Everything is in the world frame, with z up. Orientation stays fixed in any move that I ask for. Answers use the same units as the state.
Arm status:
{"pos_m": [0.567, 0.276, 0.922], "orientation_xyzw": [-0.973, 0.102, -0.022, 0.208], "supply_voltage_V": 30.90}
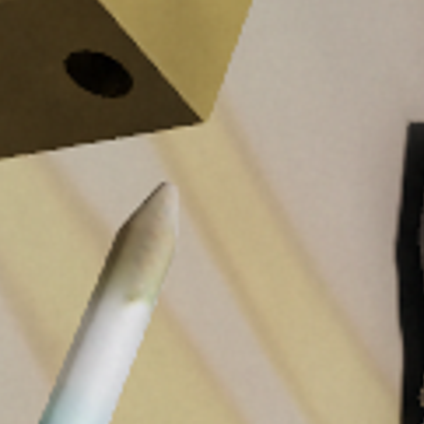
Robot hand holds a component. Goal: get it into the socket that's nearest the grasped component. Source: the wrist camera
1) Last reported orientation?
[-0.973, 0.102, -0.022, 0.208]
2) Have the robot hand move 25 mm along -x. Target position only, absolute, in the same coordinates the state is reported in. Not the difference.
[0.542, 0.276, 0.922]
